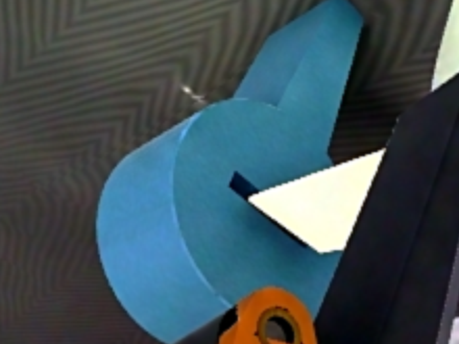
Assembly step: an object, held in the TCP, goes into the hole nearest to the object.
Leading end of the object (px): (285,225)
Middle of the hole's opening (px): (271,210)
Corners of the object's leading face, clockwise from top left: (250,195), (322,248), (319,253), (247,200)
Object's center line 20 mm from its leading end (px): (321,215)
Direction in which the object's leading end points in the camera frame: [-0.48, 0.10, 0.87]
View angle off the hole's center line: 45 degrees
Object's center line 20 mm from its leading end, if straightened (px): (337,203)
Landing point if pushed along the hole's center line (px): (277,228)
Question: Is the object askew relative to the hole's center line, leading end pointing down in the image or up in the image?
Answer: Up
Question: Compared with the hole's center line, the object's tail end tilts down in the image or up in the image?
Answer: Down
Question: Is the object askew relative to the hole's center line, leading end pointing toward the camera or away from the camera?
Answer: Away
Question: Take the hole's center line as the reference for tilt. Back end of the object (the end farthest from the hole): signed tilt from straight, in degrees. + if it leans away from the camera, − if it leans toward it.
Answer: -18°
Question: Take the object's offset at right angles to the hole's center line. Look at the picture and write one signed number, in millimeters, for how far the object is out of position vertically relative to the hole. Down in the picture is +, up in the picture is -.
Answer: +5.1 mm
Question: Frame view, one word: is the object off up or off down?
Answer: down
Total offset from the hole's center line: 5.2 mm
